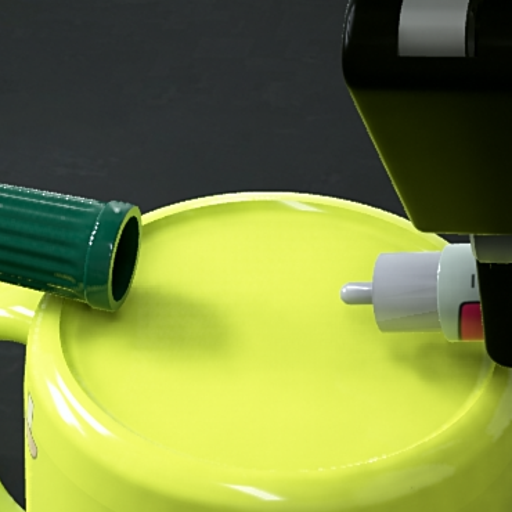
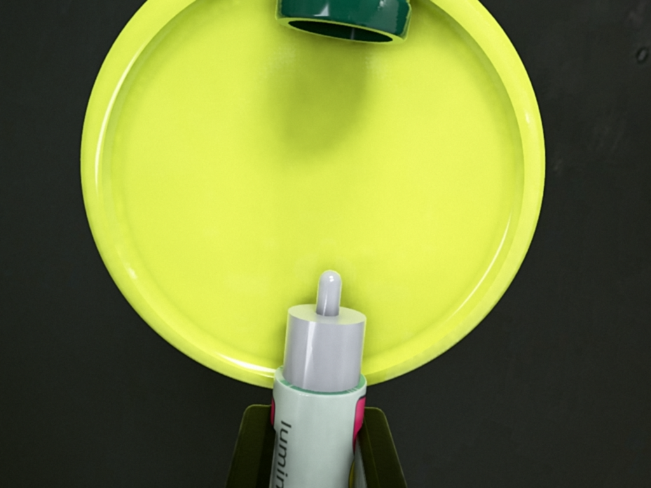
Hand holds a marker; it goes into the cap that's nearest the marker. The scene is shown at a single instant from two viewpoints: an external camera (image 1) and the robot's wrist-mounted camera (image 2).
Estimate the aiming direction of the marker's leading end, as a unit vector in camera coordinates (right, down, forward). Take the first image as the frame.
[-0.93, 0.02, 0.36]
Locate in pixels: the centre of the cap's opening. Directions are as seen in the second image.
(340, 32)
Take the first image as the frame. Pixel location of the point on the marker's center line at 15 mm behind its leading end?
(426, 291)
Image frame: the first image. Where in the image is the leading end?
(340, 294)
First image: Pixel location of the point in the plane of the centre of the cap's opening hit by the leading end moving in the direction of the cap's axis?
(133, 251)
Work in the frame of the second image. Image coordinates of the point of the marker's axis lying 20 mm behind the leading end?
(321, 383)
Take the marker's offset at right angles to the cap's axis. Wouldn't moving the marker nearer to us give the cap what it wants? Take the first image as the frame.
Yes
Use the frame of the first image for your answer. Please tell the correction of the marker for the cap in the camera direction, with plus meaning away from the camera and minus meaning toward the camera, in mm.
-4.4 mm
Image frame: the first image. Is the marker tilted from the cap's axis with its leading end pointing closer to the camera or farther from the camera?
Farther
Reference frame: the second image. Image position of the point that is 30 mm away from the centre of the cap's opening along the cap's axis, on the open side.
(311, 233)
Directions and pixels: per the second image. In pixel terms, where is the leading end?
(331, 270)
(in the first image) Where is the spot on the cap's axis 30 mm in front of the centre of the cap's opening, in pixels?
(295, 293)
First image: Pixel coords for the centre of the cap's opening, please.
(125, 258)
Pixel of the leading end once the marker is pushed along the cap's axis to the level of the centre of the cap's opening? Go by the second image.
(369, 38)
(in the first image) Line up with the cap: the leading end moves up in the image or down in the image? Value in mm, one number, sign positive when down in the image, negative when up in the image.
1.4
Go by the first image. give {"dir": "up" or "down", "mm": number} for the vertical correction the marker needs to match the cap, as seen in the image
{"dir": "down", "mm": 1.4}
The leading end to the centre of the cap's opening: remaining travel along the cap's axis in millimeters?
36.6 mm
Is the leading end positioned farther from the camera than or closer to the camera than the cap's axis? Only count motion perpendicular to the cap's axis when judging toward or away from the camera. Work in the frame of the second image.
Farther
